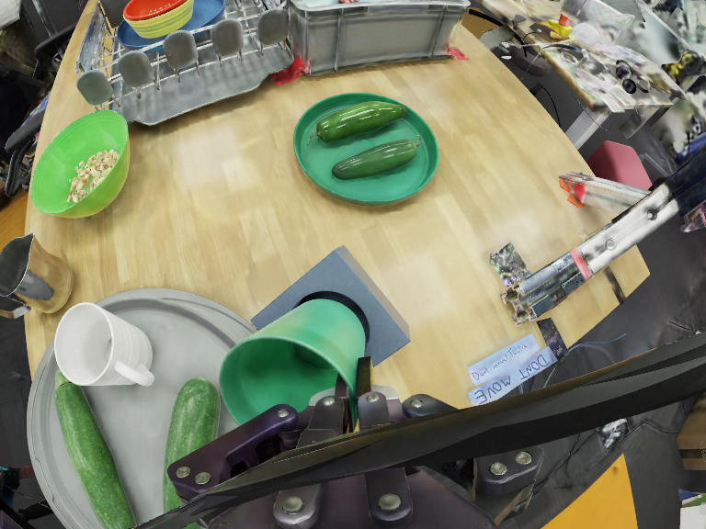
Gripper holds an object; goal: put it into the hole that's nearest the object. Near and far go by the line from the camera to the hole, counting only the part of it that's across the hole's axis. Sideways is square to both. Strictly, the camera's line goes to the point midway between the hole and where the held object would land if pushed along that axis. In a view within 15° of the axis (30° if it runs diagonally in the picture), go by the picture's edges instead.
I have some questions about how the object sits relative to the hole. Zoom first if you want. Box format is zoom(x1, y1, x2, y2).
zoom(240, 250, 450, 460)
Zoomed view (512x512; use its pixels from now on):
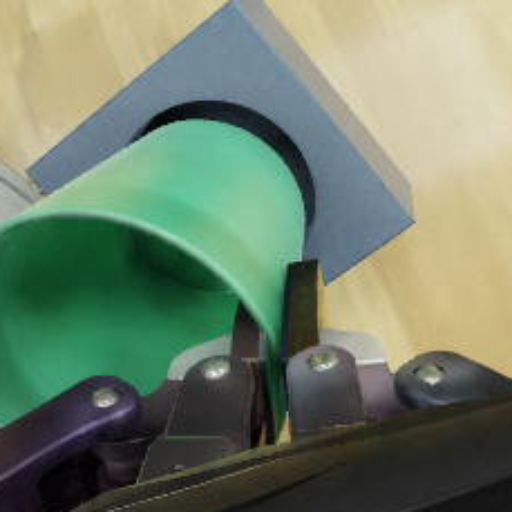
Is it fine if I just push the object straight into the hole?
No. Tilt the object's rear end 5° nearer to the camera, pivoting on its leading end. Then guide it straight in.
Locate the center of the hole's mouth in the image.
(213, 200)
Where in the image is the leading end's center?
(208, 210)
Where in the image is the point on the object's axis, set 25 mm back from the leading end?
(185, 248)
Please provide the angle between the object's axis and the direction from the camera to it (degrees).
28
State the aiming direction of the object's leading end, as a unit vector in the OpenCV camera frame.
[0.17, -0.20, 0.96]
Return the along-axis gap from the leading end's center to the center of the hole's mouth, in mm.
8
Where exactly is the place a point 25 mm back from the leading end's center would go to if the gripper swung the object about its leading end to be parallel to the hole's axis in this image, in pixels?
(189, 241)
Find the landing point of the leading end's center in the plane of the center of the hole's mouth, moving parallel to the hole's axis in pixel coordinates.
(213, 202)
